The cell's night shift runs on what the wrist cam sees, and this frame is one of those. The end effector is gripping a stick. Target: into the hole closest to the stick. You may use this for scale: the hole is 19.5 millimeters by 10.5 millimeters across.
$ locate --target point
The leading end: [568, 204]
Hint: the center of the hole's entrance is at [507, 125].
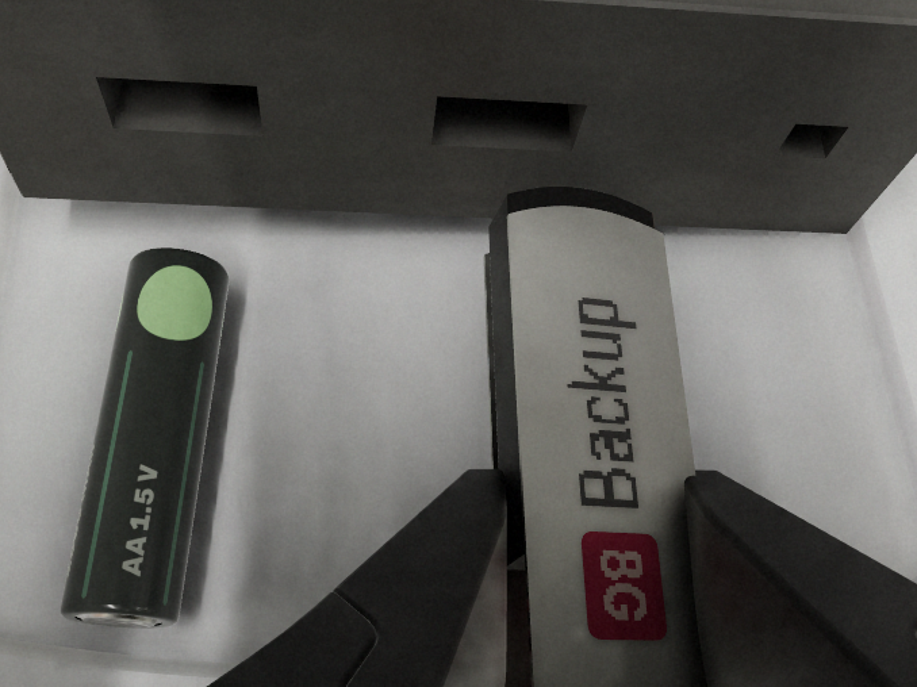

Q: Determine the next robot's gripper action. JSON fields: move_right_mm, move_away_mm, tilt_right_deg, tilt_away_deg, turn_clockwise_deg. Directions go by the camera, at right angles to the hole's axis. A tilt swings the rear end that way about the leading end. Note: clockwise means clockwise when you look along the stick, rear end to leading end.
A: {"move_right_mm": -7.1, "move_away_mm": 5.8, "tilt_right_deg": -1, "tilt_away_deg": 0, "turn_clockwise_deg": -10}
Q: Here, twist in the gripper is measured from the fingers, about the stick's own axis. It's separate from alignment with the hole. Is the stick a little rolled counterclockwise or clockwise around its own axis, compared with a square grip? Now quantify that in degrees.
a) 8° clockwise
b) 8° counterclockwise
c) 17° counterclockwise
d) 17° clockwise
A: d
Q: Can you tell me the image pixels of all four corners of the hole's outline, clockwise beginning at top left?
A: [437, 96], [587, 104], [571, 152], [430, 144]
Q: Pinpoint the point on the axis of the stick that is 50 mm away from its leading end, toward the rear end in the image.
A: [607, 642]
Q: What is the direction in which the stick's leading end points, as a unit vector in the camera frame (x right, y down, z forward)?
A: [-0.03, -0.89, 0.46]
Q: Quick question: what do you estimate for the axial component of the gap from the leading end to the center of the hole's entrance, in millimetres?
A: 16.5 mm
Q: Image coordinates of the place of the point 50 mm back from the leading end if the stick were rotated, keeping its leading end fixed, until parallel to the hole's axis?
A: [600, 643]
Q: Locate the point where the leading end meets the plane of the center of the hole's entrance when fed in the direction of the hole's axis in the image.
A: [560, 94]
